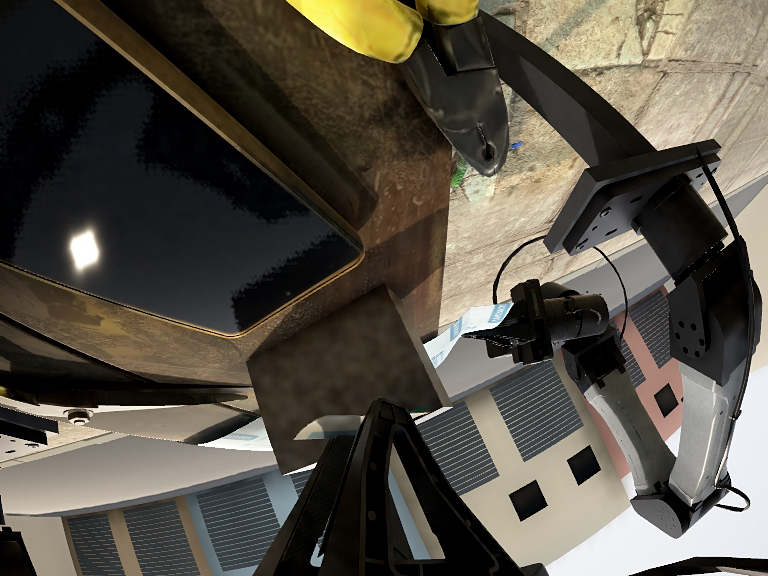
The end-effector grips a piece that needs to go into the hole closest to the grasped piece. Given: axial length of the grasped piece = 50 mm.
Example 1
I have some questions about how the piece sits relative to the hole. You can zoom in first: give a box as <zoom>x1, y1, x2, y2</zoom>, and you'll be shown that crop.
<zoom>260, 290, 500, 530</zoom>
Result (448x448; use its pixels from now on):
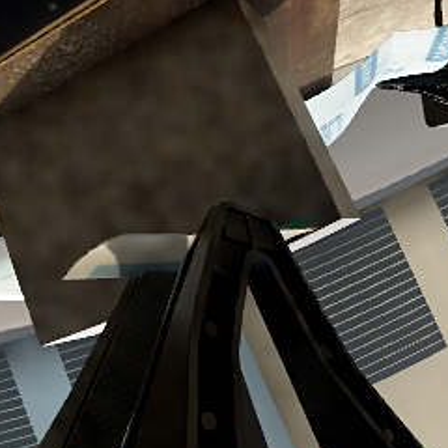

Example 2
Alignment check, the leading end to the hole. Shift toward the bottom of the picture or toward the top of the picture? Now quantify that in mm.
up, 1.9 mm

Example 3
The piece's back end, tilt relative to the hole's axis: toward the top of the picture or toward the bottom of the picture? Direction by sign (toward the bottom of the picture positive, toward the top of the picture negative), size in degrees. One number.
1

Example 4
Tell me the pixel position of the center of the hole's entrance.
(272, 235)

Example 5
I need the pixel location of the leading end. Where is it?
(280, 245)

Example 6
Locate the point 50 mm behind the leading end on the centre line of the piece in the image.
(90, 254)

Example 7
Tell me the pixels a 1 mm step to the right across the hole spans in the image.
3.6

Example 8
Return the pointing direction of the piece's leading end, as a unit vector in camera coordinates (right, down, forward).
[0.71, 0.21, 0.67]

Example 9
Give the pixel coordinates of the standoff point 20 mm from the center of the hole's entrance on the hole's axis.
(250, 236)

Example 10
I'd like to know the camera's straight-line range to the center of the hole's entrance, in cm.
18.5 cm

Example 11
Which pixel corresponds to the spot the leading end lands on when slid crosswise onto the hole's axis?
(239, 237)

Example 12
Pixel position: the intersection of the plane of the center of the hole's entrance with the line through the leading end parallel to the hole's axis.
(308, 241)

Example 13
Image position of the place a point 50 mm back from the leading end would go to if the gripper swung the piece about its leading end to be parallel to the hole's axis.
(197, 254)
